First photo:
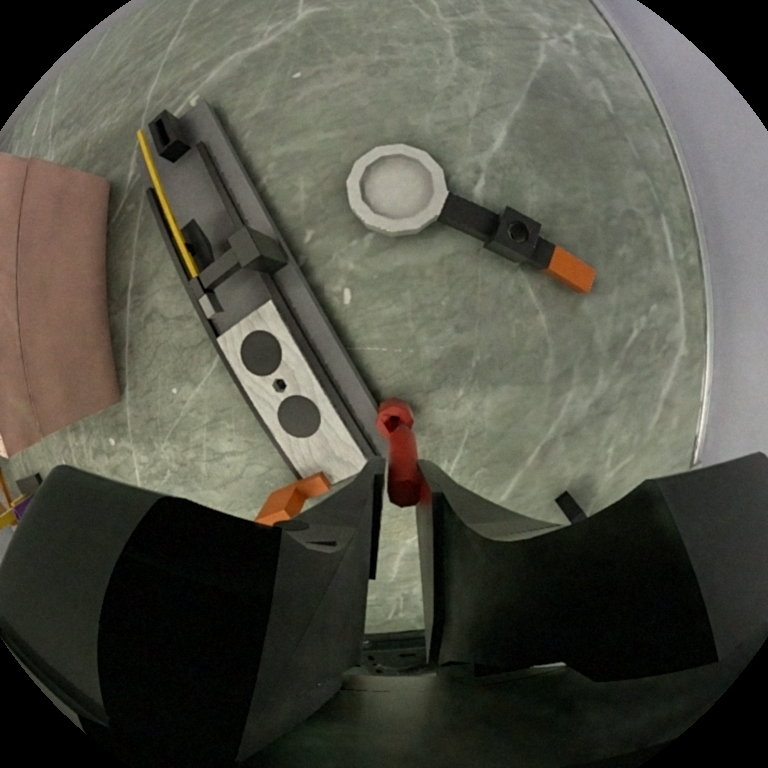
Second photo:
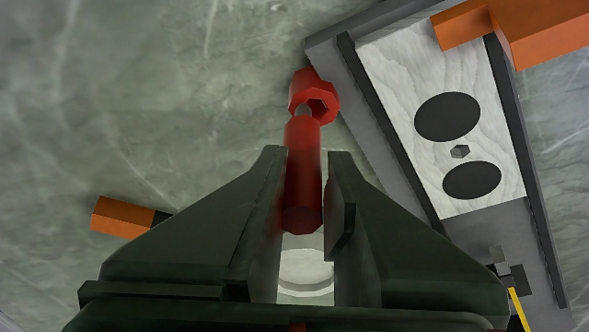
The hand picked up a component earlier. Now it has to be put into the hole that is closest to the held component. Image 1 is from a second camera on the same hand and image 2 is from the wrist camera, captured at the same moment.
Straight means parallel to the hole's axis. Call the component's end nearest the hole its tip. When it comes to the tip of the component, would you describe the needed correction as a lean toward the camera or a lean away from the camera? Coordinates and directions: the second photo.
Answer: Toward
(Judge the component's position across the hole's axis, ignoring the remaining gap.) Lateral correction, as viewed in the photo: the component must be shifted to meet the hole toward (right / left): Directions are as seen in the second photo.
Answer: Right
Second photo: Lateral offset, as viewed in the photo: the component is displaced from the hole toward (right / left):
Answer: Left
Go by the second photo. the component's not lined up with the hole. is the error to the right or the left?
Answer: to the left
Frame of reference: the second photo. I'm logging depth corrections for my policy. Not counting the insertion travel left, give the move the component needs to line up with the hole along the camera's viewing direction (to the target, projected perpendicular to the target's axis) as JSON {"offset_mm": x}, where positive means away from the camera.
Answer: {"offset_mm": 2}
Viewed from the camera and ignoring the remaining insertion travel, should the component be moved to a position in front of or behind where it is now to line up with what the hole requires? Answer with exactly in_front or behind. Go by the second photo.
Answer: behind
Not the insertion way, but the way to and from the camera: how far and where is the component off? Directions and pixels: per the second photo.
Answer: 2 mm too close to the camera
